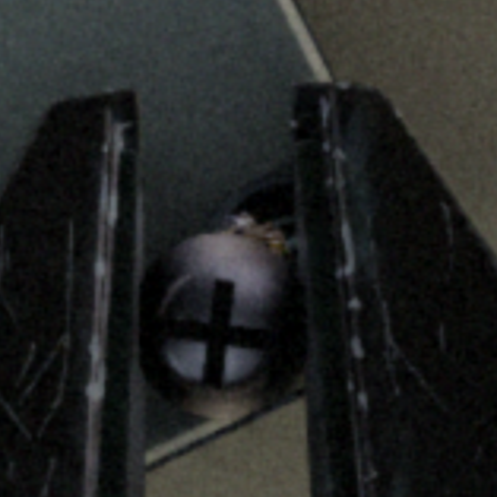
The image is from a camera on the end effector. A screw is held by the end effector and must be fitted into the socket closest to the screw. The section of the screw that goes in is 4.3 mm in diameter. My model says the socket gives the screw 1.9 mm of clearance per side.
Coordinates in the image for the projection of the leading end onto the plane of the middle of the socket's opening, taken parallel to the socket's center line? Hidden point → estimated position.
(247, 255)
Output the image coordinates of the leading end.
(246, 255)
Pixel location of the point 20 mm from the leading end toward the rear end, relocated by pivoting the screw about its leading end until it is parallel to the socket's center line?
(219, 248)
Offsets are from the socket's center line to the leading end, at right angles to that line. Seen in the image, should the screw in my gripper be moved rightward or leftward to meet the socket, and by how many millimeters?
Rightward, 2 mm
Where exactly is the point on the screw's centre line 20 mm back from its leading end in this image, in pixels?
(224, 318)
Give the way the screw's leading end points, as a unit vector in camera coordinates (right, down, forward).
[0.06, -0.04, 1.00]
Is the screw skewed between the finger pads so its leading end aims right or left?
right
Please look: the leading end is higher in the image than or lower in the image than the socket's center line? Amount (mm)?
0 mm
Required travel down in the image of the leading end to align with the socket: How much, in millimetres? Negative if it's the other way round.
0
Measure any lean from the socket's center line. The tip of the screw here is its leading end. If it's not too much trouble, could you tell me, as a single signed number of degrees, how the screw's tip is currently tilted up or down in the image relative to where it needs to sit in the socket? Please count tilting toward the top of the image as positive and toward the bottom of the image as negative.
+8°
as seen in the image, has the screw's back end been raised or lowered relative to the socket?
it's been lowered.
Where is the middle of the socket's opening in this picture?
(284, 259)
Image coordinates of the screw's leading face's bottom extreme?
(247, 299)
